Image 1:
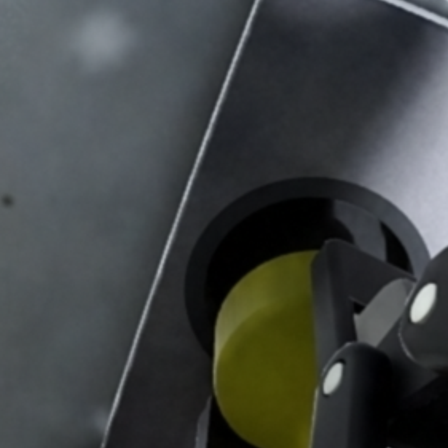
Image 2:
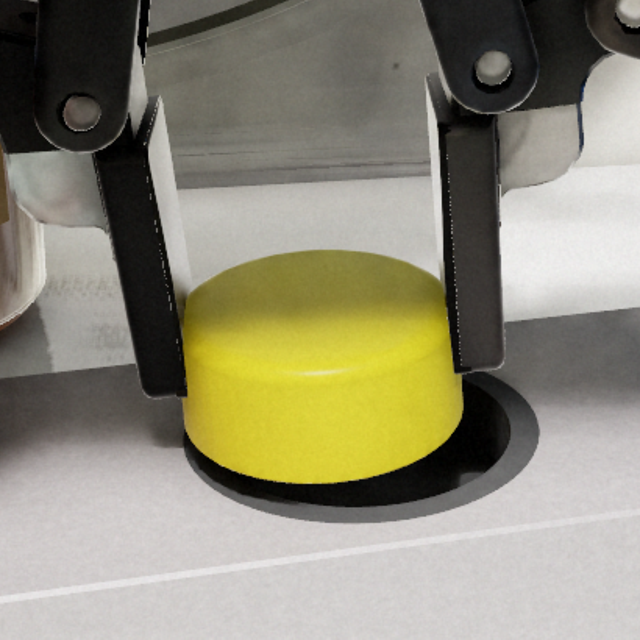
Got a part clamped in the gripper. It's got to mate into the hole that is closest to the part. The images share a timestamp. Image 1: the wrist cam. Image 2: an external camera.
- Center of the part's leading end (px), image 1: (313, 337)
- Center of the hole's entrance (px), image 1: (310, 296)
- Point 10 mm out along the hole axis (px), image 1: (312, 320)
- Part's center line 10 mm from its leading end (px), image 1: (316, 365)
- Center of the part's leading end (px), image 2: (324, 409)
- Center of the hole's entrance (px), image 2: (361, 428)
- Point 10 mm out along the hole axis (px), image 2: (359, 367)
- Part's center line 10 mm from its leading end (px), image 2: (320, 347)
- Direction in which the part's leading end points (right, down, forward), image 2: [0.03, 0.90, 0.43]
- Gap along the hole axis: 5.4 mm
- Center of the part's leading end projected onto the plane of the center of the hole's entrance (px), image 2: (325, 442)
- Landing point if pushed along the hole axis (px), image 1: (311, 323)
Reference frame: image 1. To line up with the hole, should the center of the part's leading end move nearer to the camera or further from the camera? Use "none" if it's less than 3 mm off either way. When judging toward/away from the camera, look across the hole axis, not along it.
Nearer
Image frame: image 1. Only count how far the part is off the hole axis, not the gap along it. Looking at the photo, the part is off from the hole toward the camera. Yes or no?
No
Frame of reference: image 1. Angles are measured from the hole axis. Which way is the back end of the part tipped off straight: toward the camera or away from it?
The back end is tipped away from the camera.
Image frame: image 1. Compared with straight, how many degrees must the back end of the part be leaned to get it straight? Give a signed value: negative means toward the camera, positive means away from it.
-2°
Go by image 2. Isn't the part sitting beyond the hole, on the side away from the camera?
No
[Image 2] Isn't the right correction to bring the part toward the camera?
No
